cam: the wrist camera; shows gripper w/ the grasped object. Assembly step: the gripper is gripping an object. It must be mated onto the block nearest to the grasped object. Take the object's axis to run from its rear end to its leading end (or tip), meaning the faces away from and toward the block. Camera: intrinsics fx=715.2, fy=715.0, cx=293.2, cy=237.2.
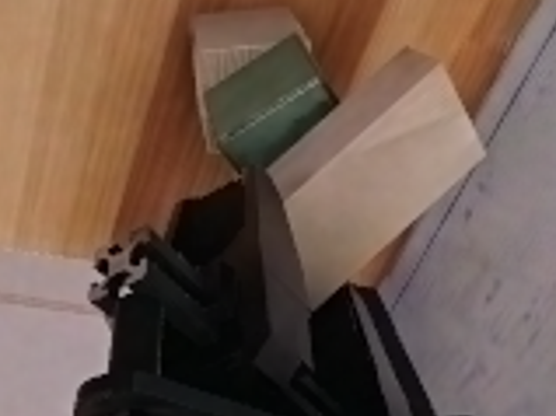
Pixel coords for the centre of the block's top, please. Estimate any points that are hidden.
(298,153)
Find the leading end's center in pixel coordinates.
(288,218)
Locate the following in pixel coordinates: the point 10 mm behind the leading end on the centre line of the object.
(308,238)
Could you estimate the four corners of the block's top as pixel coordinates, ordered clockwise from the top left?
(211,144), (322,71), (378,162), (276,225)
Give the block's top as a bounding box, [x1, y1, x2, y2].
[211, 71, 378, 225]
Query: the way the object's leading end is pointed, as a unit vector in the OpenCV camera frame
[-0.45, -0.46, 0.76]
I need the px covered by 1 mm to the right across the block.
4.2
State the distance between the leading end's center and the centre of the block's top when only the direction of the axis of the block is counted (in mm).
12.6 mm
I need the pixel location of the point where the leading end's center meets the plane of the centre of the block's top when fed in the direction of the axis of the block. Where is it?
(278,190)
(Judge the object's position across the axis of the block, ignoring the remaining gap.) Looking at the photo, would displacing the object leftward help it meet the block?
No
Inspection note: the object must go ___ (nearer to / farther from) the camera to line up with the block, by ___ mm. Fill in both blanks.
Nearer to, 7.7 mm
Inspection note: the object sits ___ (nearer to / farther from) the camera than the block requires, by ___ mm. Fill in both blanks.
Farther from, 7.7 mm
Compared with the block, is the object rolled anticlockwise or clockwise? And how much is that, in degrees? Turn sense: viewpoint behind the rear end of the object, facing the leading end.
anticlockwise, 1 degree
